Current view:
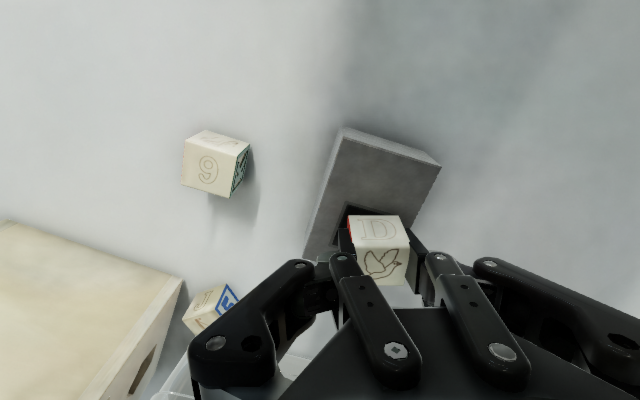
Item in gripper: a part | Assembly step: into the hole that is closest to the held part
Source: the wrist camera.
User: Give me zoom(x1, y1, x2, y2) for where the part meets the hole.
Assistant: zoom(260, 160, 420, 320)
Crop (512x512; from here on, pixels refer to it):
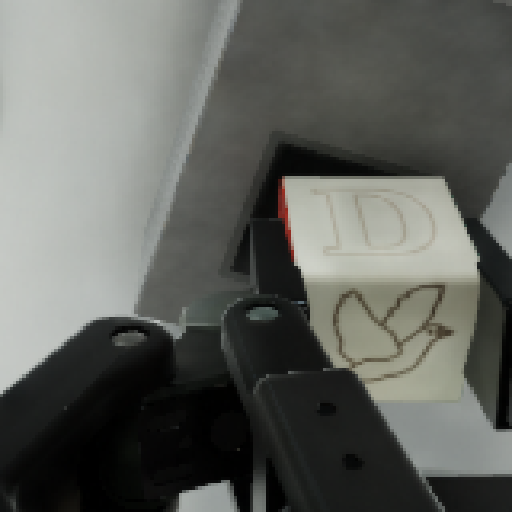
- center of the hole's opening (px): (329, 229)
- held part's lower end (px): (354, 237)
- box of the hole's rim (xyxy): [229, 141, 434, 309]
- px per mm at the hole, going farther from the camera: 4.3
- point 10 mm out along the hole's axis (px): (335, 257)
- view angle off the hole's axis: 32.3°
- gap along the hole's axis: 1.7 mm
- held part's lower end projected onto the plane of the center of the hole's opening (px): (353, 232)
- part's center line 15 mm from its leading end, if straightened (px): (366, 281)

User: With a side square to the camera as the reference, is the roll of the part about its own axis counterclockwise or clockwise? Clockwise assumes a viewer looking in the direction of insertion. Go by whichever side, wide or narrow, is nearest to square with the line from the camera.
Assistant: clockwise

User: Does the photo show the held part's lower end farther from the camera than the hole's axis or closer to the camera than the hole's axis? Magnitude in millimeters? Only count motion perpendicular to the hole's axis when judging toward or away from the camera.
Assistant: 2.0 mm farther

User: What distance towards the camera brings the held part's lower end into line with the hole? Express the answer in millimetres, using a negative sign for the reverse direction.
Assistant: 2.0

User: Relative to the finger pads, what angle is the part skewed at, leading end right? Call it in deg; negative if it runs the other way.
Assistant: 0.0

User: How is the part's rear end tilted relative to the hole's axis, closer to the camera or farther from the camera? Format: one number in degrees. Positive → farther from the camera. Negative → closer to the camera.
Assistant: 4.9

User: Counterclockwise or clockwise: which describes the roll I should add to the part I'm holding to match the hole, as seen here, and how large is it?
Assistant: Clockwise, 16.9°.

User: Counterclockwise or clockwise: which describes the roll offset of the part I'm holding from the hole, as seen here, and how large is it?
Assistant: Counterclockwise, 16.9°.
